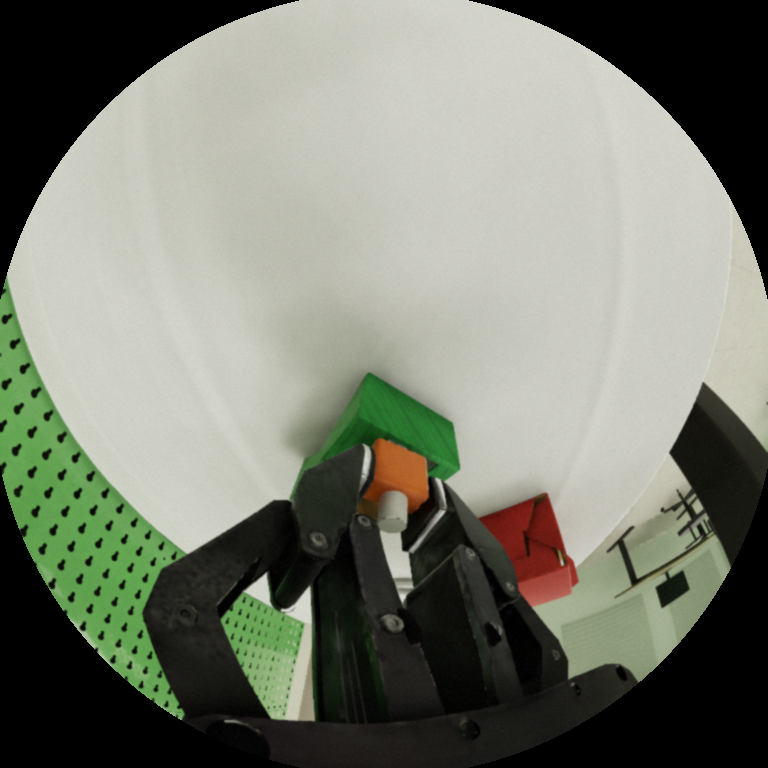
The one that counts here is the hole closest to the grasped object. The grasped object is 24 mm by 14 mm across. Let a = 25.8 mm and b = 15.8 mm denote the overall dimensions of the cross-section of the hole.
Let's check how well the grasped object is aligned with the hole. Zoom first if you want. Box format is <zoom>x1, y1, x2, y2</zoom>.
<zoom>290, 400, 500, 610</zoom>
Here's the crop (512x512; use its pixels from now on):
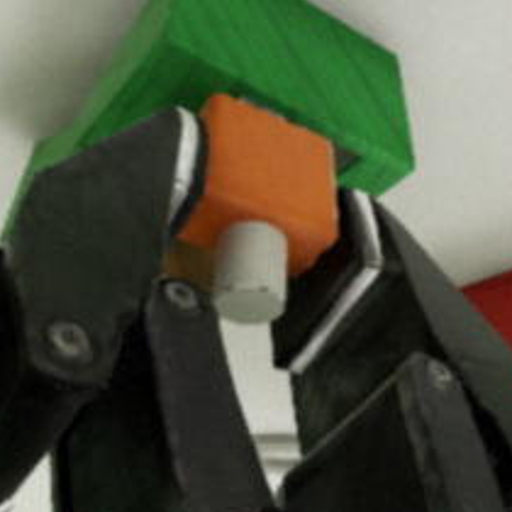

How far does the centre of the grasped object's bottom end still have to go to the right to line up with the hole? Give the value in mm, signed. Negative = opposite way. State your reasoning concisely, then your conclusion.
Leading end at (258, 137), hole at (277, 153)
Gap along the axis ≈ 3.2 mm
Pushed straight in, it lands at (259, 123)
Its miss has a component of 19.6 px to the left
Scale that way ≈ 5.47 px/mm
Offset = 19.6 / 5.47 = 3.6 mm
Answer: 3.6

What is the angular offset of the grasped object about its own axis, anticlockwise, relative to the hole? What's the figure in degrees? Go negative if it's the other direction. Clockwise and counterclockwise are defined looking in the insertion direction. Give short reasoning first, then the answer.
Across its leading end, its midline runs from (199, 111) to (314, 160)
Matched to the hole, that would run from (203, 106) to (310, 164)
So it's rolled about 7° anticlockwise
Answer: 7

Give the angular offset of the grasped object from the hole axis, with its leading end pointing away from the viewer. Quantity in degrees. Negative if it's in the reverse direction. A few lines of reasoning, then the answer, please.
If it were straight, the grasped object would be seen about 48° from end-on
It's seen about 41° from end-on
Its tail end leans 48 - 41 = 7° toward the viewer, so its leading end points away from the viewer
Answer: 7

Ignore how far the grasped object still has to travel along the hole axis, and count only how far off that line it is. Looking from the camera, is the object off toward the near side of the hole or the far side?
Near side

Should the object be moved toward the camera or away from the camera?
away from the camera

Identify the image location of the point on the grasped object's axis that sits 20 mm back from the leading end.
(253, 221)

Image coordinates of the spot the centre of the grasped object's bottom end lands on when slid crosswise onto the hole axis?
(277, 166)
